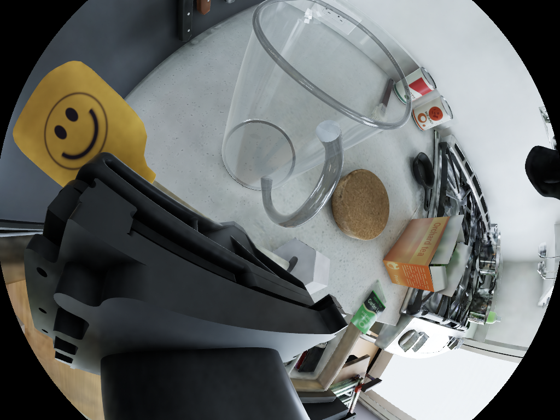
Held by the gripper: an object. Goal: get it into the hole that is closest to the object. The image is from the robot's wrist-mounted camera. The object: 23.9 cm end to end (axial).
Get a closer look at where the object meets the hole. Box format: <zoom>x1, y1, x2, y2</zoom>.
<zoom>240, 220, 340, 320</zoom>
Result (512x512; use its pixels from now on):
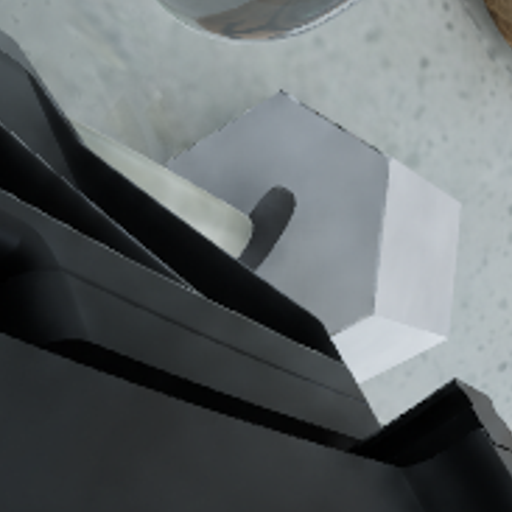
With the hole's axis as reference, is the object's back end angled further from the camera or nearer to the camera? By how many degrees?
nearer, 1.4 degrees
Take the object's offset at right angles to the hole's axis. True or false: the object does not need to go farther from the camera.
False
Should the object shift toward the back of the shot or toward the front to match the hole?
Toward the back
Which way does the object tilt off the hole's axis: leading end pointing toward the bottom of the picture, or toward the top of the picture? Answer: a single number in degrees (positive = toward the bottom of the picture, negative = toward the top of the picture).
3.6
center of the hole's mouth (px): (260, 232)
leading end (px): (228, 256)
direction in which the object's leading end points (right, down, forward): [0.50, 0.49, 0.71]
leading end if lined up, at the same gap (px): (235, 221)
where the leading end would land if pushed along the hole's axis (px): (253, 265)
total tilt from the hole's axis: 3.9 degrees
